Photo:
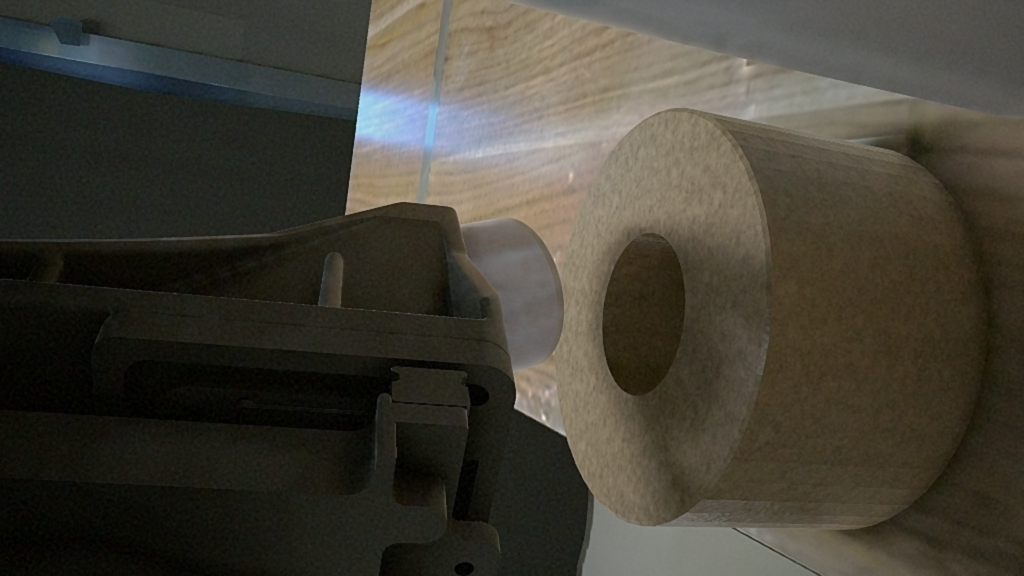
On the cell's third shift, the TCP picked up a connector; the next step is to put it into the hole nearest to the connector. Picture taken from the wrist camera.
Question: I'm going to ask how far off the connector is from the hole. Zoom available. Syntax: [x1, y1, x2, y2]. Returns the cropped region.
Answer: [380, 140, 700, 460]
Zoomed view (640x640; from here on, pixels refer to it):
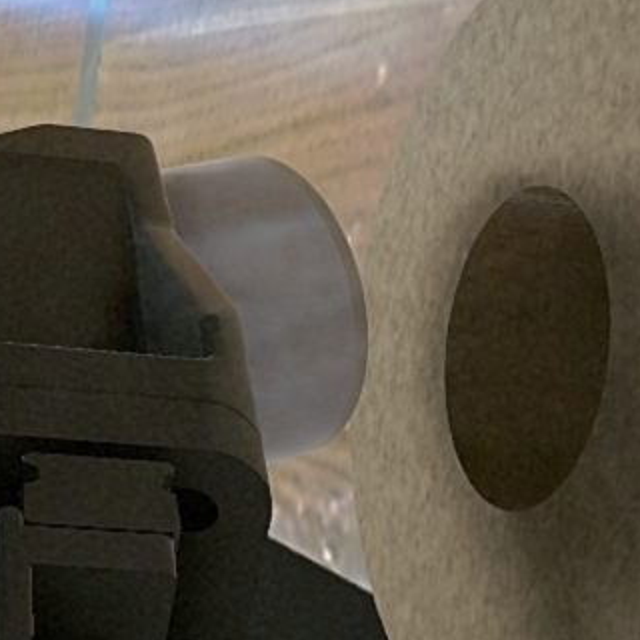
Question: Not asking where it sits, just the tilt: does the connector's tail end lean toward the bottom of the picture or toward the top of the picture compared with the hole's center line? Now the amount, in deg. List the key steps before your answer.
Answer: Leading end at (276, 304)
10 mm back along its center line: (202, 321)
If it were straight, that would be at (192, 294)
The difference has a component of 25.3 px toward the bottom of the picture
At about 9.22 px/mm, that's 25.3 / 9.22 = 2.7 mm
Its tail end leans asin(2.7 / 10) = 16° that way, so its leading end points toward the top of the picture
So: down, 16°
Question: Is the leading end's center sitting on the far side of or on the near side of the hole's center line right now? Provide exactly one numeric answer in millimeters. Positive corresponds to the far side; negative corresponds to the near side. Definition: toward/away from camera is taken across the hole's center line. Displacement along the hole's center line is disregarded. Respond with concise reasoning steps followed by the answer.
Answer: Leading end at (276, 304), hole at (521, 347)
Gap along the axis ≈ 22.3 mm
Pushed straight in, it lands at (455, 324)
Its miss has a component of 68.0 px to the far side
Scale that way ≈ 4.3 px/mm
Offset = 68.0 / 4.3 = 15.8 mm
So: 15.8
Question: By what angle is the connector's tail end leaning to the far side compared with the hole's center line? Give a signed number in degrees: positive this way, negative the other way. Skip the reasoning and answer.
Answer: -14
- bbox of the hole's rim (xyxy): [444, 185, 609, 511]
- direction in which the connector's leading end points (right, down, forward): [0.81, -0.18, 0.56]
